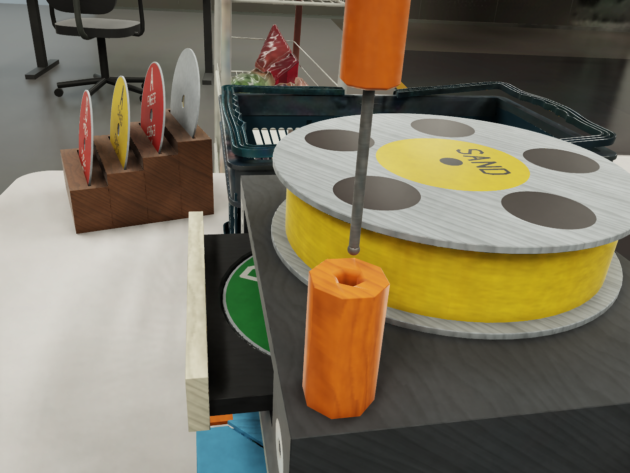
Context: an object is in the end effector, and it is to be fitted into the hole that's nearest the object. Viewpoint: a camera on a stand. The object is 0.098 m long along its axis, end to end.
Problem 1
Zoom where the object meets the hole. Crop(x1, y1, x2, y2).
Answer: crop(290, 110, 480, 300)
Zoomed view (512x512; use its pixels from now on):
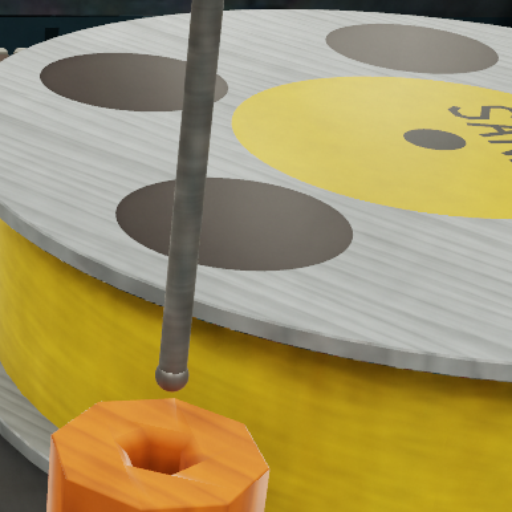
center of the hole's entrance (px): (159, 449)
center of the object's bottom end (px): (170, 389)
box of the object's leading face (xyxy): [154, 381, 187, 398]
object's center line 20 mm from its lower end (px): (187, 215)
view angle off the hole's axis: 59°
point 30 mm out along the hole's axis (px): (184, 188)
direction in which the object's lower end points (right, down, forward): [-0.05, 0.89, 0.46]
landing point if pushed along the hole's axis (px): (165, 443)

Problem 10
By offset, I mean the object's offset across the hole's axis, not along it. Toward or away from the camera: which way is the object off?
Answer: Away from the camera

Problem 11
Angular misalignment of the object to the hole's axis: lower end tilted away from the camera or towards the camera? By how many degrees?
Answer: 0°

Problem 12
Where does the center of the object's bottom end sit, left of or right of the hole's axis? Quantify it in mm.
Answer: 1 mm right

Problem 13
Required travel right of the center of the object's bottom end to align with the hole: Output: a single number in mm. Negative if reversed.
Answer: -1
